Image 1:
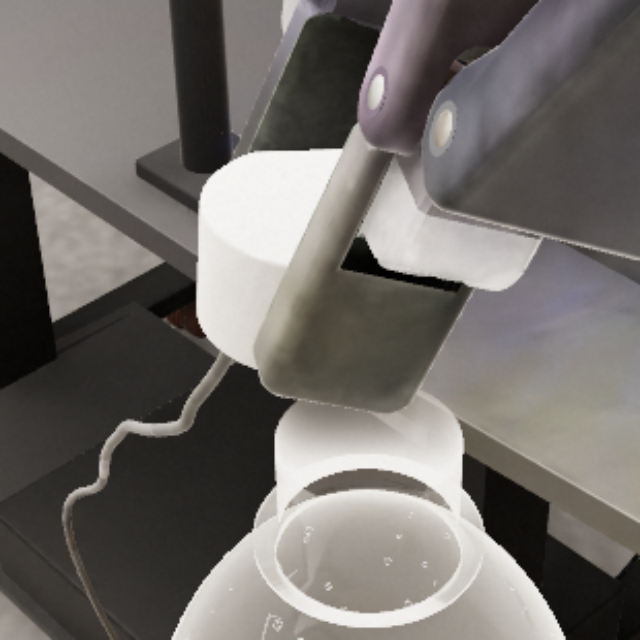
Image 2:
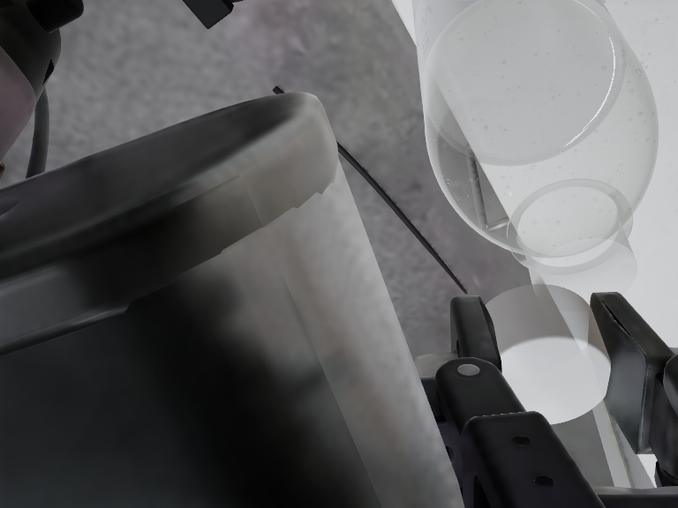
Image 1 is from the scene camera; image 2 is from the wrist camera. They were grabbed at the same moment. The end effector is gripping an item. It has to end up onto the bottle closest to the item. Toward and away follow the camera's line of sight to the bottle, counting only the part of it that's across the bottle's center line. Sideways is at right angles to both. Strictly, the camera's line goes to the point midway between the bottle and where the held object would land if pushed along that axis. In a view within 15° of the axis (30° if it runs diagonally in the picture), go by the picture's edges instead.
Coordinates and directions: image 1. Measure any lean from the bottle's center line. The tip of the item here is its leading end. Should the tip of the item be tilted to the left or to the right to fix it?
The tip should be tilted to the right.

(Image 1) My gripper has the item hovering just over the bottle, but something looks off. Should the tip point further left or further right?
Further right.

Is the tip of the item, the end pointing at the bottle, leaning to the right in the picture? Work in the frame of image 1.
No

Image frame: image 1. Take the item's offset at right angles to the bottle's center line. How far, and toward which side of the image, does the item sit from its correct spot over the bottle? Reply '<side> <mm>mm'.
left 9mm

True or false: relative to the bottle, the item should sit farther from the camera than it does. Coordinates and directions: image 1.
False
